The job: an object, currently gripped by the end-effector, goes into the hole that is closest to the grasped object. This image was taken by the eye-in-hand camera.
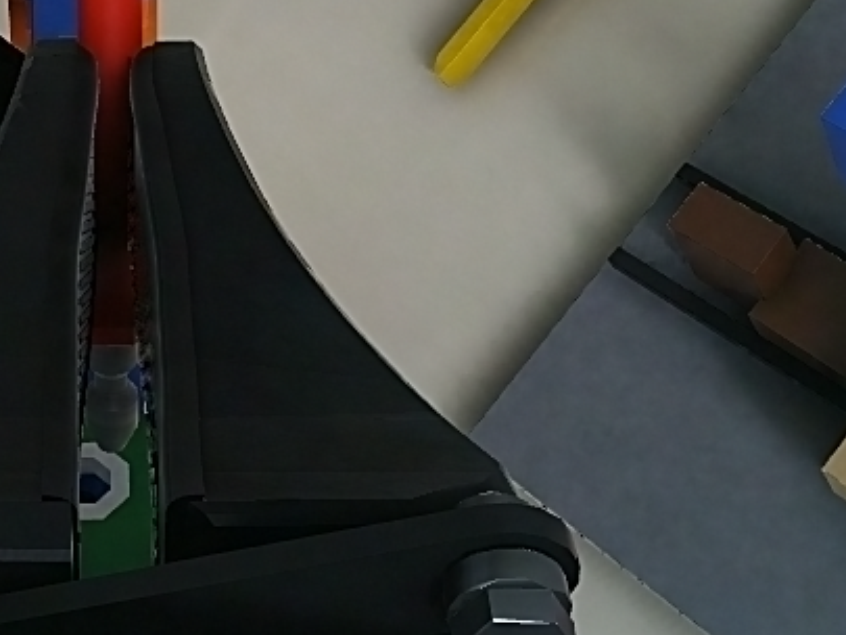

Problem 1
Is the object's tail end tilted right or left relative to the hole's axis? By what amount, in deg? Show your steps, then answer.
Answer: Leading end at (111, 444)
50 mm back along its center line: (110, 63)
If it were straight, that would be at (110, 112)
The difference has a component of 1.0 px right
At about 10.21 px/mm, that's 1.0 / 10.21 = 0.1 mm
Its tail end leans asin(0.1 / 50) = 0° that way
=> 0 degrees
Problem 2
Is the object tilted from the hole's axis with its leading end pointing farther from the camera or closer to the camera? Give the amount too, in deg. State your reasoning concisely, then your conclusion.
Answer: Leading end at (111, 444)
50 mm back along its center line: (110, 63)
If it were straight, that would be at (110, 112)
The difference has a component of 54.5 px farther from the camera
At about 6.66 px/mm, that's 54.5 / 6.66 = 8.2 mm
Its tail end leans asin(8.2 / 50) = 9° that way, so its leading end points closer to the camera
=> Closer, 9 degrees
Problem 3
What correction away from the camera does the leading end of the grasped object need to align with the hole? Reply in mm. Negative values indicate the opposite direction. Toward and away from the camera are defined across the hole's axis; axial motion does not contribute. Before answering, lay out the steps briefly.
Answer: Leading end at (111, 444), hole at (83, 480)
Gap along the axis ≈ 12.2 mm
Pushed straight in, it lands at (111, 510)
Its miss has a component of 30.0 px closer to the camera
Scale that way ≈ 7.11 px/mm
Offset = 30.0 / 7.11 = 4.2 mm
=> 4.2
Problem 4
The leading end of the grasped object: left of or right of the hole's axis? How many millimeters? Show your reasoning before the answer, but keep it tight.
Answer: Leading end at (111, 444), hole at (83, 480)
Gap along the axis ≈ 12.2 mm
Pushed straight in, it lands at (111, 510)
Its miss has a component of 28.2 px right
Scale that way ≈ 8.45 px/mm
Offset = 28.2 / 8.45 = 3.3 mm
=> Right, 3.3 mm
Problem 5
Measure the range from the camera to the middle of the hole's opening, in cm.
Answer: 21.7 cm
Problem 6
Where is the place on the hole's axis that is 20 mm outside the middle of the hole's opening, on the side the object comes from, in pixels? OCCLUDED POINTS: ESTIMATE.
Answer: (81, 369)
